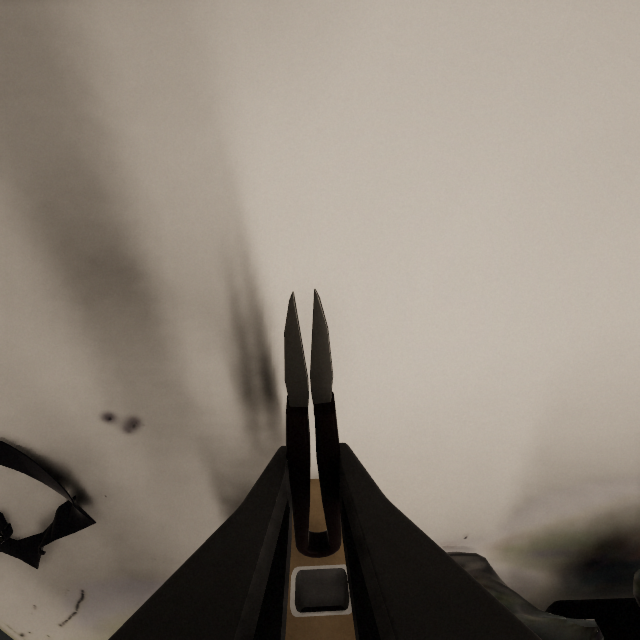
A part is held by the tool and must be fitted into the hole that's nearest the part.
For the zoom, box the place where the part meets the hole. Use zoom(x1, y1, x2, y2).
zoom(210, 400, 450, 640)
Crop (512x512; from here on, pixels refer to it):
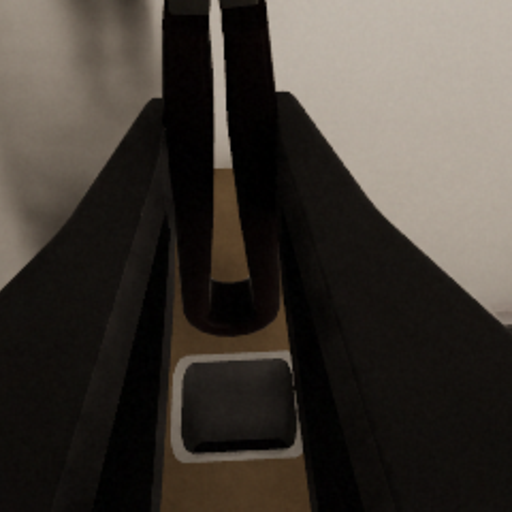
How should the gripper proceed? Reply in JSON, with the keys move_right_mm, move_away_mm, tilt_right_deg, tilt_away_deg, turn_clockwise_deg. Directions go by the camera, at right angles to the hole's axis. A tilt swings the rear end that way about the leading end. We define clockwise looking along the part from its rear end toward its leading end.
{"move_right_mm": 0.3, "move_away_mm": -1.9, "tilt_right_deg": 0, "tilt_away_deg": 1, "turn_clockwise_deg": 0}
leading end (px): x=232, y=315
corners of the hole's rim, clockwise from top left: x=182, y=363, x=290, y=357, x=299, y=448, x=180, y=454
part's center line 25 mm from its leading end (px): x=227, y=232
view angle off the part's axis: 26°
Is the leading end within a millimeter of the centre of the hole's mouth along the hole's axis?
no
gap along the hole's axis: 27.7 mm
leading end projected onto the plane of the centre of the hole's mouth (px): x=236, y=392
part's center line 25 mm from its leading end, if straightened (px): x=228, y=230
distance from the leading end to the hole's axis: 1.9 mm
